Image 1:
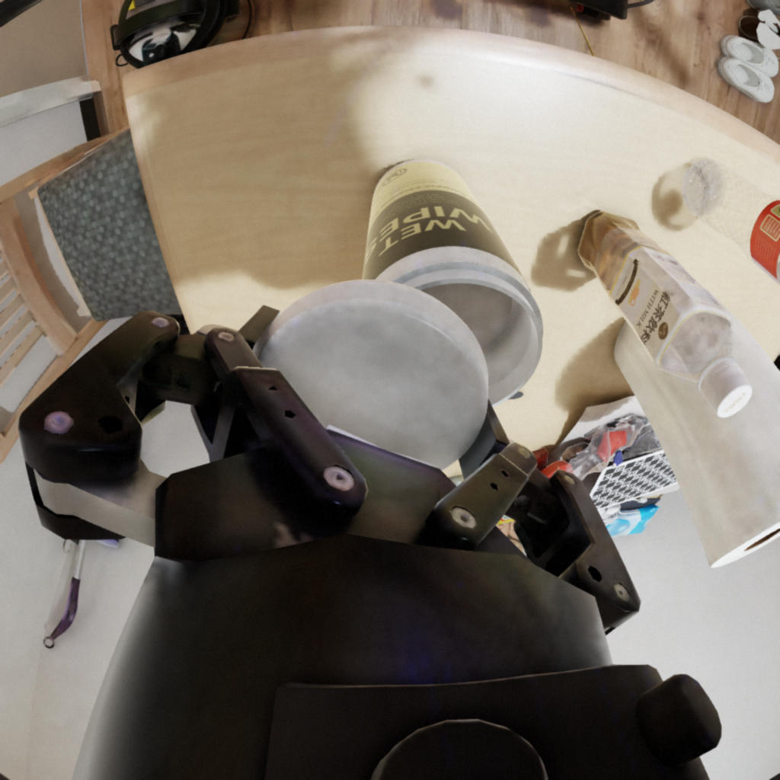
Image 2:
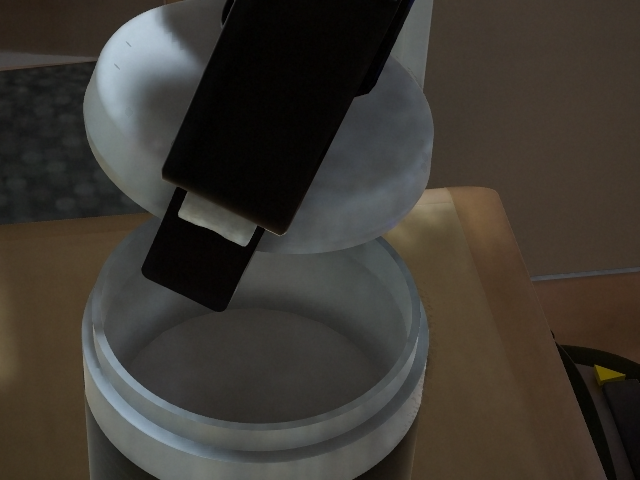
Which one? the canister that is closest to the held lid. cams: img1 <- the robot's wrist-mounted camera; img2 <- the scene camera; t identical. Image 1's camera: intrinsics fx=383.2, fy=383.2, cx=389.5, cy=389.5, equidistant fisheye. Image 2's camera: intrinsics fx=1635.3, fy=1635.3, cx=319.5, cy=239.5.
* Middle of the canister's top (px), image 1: [454, 359]
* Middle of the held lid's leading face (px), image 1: [371, 386]
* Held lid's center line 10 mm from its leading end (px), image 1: [368, 403]
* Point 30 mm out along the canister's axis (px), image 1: [462, 414]
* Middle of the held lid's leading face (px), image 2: [257, 139]
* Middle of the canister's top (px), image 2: [257, 301]
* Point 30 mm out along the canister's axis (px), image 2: [259, 207]
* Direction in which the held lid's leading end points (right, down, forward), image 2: [-0.21, 0.76, 0.62]
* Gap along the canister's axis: 21.2 mm
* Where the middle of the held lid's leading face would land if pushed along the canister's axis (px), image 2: [255, 204]
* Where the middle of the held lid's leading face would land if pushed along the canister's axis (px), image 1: [373, 349]

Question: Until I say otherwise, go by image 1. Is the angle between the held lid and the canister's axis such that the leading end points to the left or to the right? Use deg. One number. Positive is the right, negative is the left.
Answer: +1

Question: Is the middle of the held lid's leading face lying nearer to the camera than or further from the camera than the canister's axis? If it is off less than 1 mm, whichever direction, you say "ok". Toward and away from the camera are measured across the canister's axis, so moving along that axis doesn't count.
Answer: Nearer

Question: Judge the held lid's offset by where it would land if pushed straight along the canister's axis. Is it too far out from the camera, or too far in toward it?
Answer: Too far in toward the camera, 7.9 mm.

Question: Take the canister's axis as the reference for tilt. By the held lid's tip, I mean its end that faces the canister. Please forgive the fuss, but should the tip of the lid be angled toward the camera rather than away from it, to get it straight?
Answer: Yes

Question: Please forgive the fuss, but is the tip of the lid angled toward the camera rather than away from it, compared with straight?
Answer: No

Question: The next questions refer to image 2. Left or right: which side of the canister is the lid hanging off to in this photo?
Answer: left

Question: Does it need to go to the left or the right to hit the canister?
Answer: right
